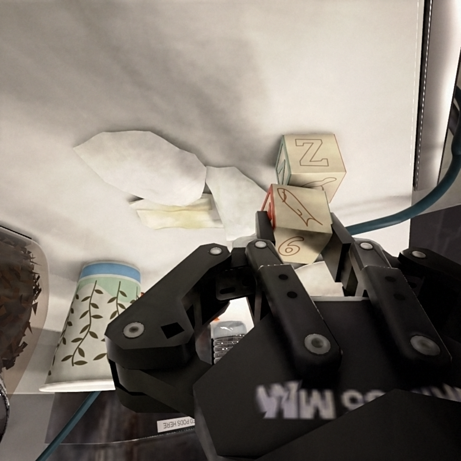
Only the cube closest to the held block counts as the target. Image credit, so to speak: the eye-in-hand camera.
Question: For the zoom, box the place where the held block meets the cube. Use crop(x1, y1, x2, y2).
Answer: crop(200, 120, 390, 310)
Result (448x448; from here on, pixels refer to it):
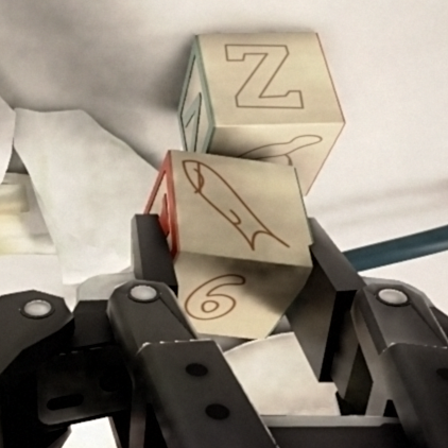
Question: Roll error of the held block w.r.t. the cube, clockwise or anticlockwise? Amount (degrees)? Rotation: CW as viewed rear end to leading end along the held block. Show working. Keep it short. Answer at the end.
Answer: Across its leading end, its midline runs from (151, 191) to (270, 207)
Matched to the cube, that would run from (149, 197) to (273, 201)
So it's rolled about 8° clockwise
=> clockwise, 8°
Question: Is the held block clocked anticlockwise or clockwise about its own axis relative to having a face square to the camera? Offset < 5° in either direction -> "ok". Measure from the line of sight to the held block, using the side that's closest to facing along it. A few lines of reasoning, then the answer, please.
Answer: Across its leading end, its midline runs from (151, 191) to (270, 207)
Square to the camera, that would run from (149, 208) to (275, 189)
So it's rolled about 24° clockwise
=> clockwise
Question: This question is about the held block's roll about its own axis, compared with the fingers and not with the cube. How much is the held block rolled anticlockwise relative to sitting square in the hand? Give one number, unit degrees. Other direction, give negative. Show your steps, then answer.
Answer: Across its leading end, its midline runs from (151, 191) to (270, 207)
Square in the fingers, that would run from (149, 198) to (274, 200)
So it's rolled about 10° clockwise
=> -10
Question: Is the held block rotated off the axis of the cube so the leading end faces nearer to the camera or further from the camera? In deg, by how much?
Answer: further, 9°
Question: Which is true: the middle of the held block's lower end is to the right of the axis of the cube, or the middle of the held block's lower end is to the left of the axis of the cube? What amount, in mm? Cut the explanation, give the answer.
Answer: left, 13.7 mm
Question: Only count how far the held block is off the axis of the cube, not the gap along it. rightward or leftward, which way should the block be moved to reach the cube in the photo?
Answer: rightward
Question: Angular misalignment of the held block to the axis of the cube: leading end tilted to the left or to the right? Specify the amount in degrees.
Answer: right, 1°
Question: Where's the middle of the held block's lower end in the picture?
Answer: (211, 199)
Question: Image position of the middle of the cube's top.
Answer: (263, 165)
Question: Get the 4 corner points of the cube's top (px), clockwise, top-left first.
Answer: (213, 126), (347, 123), (306, 198), (190, 201)
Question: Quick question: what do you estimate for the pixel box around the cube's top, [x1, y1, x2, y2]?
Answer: [190, 123, 347, 201]
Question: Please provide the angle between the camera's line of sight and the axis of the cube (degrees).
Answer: 55°
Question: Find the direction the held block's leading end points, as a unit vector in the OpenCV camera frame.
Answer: [0.02, -0.80, 0.61]
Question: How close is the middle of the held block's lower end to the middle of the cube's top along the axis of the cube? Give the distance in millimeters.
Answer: 5.9 mm
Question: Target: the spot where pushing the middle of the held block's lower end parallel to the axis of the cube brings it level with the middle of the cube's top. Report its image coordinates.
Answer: (208, 179)
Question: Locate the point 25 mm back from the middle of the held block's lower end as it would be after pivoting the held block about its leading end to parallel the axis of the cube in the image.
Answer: (228, 290)
